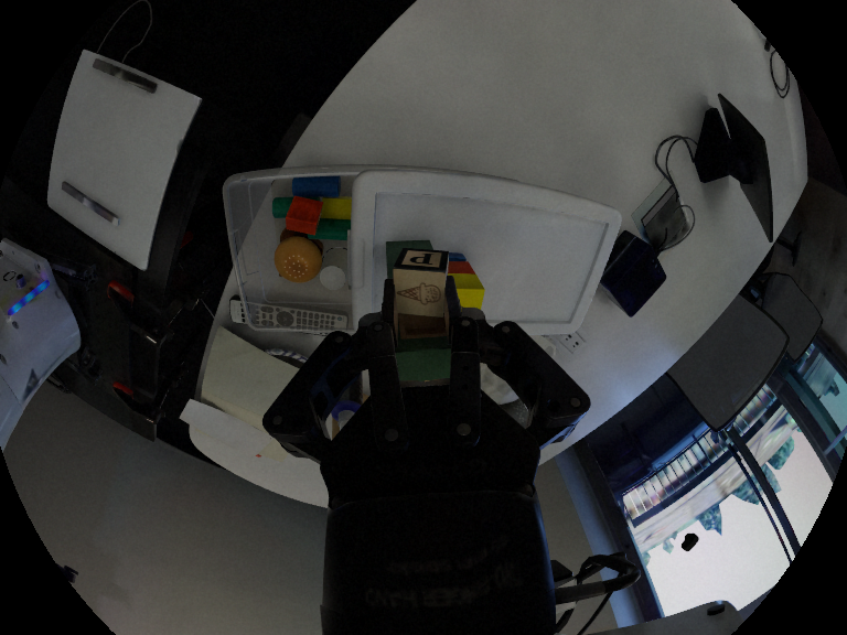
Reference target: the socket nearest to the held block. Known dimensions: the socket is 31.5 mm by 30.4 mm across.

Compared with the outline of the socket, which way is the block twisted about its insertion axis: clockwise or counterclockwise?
It's twisted clockwise.
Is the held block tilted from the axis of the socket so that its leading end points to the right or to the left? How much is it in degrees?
0 deg
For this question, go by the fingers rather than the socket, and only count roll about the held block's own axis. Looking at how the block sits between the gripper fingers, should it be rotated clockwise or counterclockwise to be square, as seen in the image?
Counterclockwise
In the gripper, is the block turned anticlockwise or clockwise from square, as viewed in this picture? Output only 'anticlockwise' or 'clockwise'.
clockwise
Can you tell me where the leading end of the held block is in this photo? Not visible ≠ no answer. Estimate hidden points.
[421, 303]
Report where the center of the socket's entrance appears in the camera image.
[427, 319]
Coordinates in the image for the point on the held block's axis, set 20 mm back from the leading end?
[422, 275]
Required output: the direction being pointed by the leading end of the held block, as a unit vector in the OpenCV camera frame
[-0.02, 0.81, 0.58]
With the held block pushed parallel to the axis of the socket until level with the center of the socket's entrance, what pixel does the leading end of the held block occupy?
[421, 319]
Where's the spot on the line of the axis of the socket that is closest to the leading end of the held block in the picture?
[428, 303]
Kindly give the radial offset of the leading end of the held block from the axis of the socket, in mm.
4.0 mm
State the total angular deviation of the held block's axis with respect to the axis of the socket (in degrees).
0 deg
